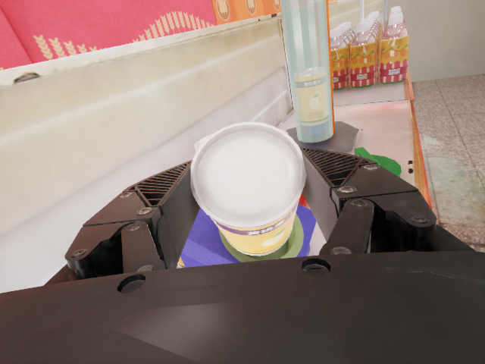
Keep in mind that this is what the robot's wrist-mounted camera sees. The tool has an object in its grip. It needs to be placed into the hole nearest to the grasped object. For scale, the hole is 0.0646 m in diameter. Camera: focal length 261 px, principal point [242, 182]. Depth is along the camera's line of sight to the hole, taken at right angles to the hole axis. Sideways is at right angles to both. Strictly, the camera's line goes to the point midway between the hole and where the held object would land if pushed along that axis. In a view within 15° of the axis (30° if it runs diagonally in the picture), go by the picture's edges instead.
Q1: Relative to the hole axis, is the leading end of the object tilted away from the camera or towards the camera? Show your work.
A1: Leading end at [256, 219]
50 mm back along its center line: [252, 198]
If it were straight, that would be at [271, 182]
The difference has a component of 19.2 px towards the camera
At about 1.11 px/mm, that's 19.2 / 1.11 = 17.3 mm
Its tail end leans asin(17.3 / 50) = 20° that way, so its leading end points away from the camera
=> away

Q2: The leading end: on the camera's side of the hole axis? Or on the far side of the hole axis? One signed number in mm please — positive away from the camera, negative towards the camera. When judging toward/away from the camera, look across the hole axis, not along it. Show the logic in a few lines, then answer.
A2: Leading end at [256, 219], hole at [261, 226]
Gap along the axis ≈ 19.8 mm
Pushed straight in, it lands at [252, 230]
Its miss has a component of 7.2 px towards the camera
Scale that way ≈ 0.93 px/mm
Offset = 7.2 / 0.93 = 7.7 mm
=> -7.7

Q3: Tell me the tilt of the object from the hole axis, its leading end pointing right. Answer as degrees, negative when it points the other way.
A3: +8

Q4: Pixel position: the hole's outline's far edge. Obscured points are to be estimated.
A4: [272, 201]

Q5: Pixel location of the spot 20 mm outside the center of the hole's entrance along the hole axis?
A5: [266, 215]

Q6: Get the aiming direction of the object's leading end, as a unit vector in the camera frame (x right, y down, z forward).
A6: [0.11, 0.41, 0.91]
